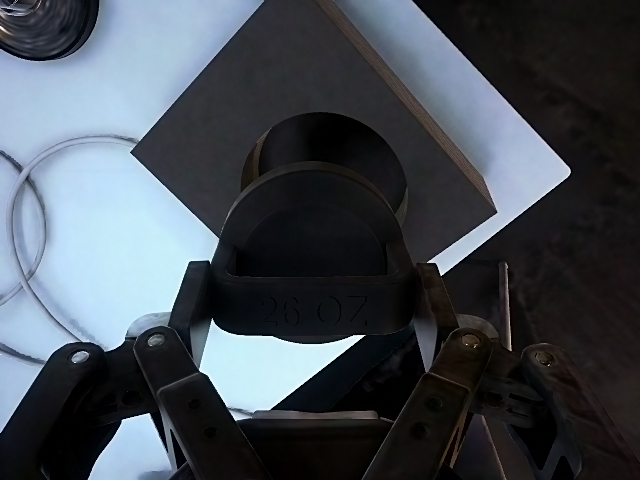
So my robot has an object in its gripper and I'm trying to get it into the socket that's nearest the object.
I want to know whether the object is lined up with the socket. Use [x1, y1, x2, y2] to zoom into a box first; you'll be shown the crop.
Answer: [190, 40, 510, 360]
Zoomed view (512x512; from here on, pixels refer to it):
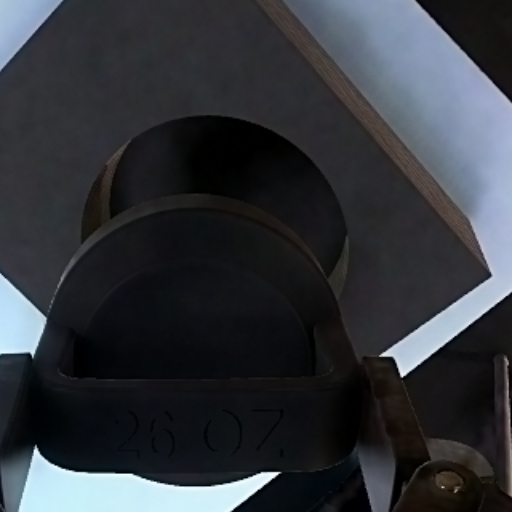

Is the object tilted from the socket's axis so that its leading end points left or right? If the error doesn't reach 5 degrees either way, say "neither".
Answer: left

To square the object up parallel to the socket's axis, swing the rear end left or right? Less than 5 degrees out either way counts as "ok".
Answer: left

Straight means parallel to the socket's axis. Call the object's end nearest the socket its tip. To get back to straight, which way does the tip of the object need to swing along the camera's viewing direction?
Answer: Toward the camera

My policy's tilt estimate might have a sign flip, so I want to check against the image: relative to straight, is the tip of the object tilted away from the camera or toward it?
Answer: The tip is tilted away from the camera.

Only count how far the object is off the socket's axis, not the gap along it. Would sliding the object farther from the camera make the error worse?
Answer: Yes
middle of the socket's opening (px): [211, 251]
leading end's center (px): [194, 334]
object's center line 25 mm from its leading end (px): [195, 372]
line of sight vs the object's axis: 21 degrees
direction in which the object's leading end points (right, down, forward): [-0.02, -0.35, 0.94]
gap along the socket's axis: 31.3 mm
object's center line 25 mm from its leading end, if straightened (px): [177, 379]
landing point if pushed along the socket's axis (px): [211, 288]
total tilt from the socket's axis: 11 degrees
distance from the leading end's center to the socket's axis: 11.8 mm
